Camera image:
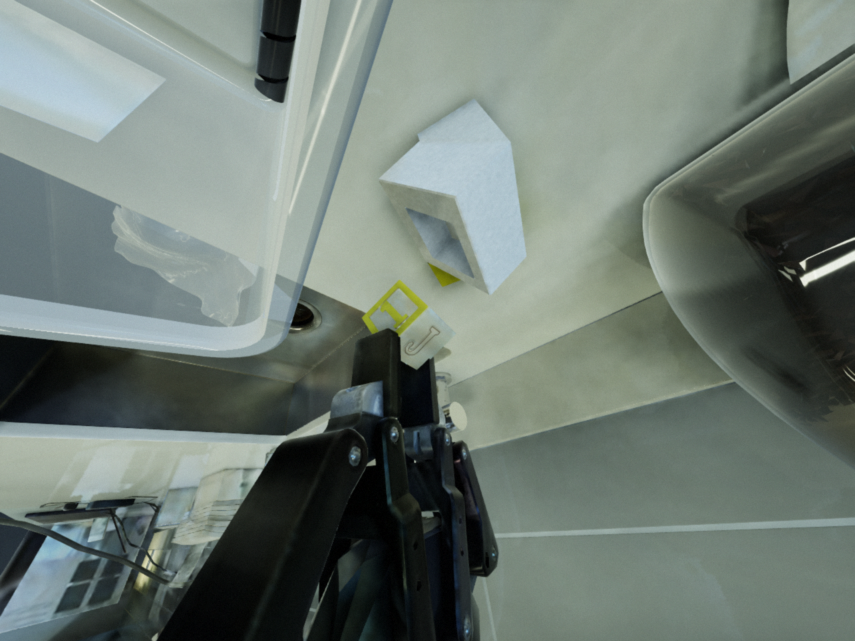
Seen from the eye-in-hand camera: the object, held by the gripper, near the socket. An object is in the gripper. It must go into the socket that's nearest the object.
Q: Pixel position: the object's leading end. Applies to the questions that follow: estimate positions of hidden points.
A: (428, 306)
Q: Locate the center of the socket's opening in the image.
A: (440, 243)
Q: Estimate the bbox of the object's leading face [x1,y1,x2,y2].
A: [399, 279, 456, 333]
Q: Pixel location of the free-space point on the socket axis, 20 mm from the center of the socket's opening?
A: (413, 271)
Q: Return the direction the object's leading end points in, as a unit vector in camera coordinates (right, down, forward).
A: [0.69, -0.72, -0.03]
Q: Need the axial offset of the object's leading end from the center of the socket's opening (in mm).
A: 25.5 mm
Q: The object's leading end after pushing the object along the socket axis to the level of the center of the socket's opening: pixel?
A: (460, 273)
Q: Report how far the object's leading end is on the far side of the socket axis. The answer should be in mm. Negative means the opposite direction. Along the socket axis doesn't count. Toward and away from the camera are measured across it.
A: 9.9
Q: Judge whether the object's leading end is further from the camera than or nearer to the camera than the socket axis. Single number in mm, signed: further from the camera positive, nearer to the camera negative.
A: 9.9
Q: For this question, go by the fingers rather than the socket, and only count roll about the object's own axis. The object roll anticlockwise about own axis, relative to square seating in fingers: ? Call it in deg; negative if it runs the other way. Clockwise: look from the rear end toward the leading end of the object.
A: 2.6
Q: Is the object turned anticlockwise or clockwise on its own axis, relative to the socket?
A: anticlockwise
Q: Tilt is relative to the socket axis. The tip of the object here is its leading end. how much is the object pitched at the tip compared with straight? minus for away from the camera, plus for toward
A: +8.6°
